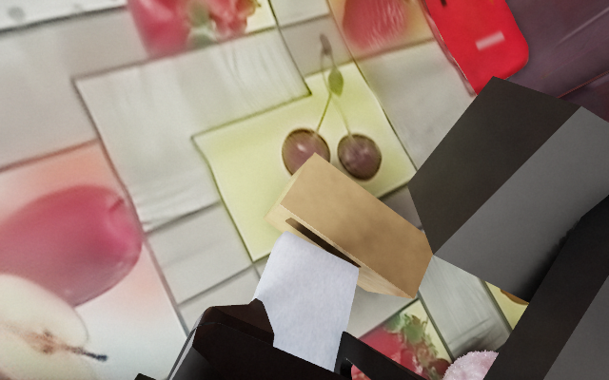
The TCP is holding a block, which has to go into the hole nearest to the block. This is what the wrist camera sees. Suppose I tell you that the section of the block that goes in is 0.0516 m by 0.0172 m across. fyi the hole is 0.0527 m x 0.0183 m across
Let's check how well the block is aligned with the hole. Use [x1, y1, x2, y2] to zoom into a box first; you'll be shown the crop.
[210, 140, 450, 380]
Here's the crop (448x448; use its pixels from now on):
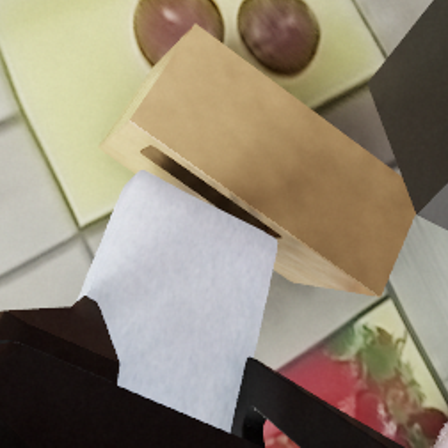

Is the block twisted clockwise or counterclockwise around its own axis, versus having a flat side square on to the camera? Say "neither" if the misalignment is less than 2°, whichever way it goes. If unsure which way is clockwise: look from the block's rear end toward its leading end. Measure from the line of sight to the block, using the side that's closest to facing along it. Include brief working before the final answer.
Across its leading end, its midline runs from (132, 174) to (267, 243)
Square to the camera, that would run from (127, 185) to (278, 235)
So it's rolled about 20° clockwise
Answer: clockwise

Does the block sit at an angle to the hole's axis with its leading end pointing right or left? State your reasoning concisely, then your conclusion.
Leading end at (201, 210)
50 mm back along its center line: (151, 371)
If it were straight, that would be at (116, 356)
The difference has a component of 36.8 px right
At about 3.62 px/mm, that's 36.8 / 3.62 = 10.2 mm
Its rear end leans asin(10.2 / 50) = 12° that way, so its leading end points left
Answer: left

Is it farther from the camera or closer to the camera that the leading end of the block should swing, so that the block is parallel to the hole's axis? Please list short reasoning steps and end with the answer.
If it were straight, the block would be seen about 78° from end-on
It's seen about 64° from end-on
Its rear end leans 78 - 64 = 14° closer to the camera, so its leading end points farther from the camera
Answer: closer
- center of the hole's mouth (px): (209, 193)
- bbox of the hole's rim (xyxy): [137, 143, 285, 238]
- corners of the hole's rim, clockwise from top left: (137, 151), (151, 143), (285, 238), (260, 237)
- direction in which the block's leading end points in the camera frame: [0.30, -0.75, 0.58]
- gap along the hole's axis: 6.0 mm
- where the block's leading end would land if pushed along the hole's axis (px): (211, 194)
